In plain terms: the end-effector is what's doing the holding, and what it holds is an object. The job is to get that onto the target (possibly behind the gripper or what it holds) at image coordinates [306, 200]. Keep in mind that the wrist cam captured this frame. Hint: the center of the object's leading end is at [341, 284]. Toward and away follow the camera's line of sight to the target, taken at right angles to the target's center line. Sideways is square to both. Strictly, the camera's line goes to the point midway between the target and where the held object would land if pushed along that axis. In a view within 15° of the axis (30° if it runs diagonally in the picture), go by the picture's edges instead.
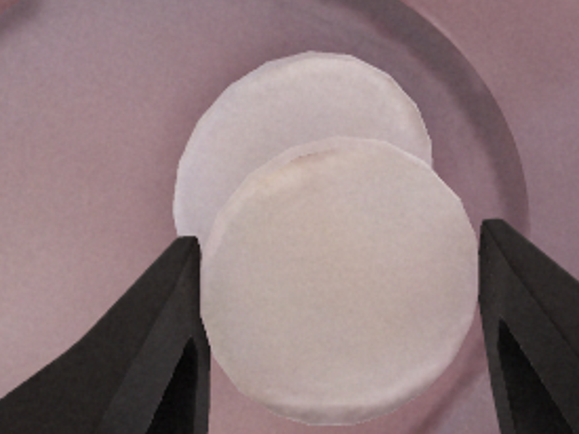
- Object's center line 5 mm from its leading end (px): [348, 300]
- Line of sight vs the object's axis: 31°
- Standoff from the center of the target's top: 25.8 mm
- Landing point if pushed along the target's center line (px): [311, 216]
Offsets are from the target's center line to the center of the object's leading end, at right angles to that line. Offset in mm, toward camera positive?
-3.3 mm
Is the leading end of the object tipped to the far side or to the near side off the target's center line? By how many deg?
1° to the far side
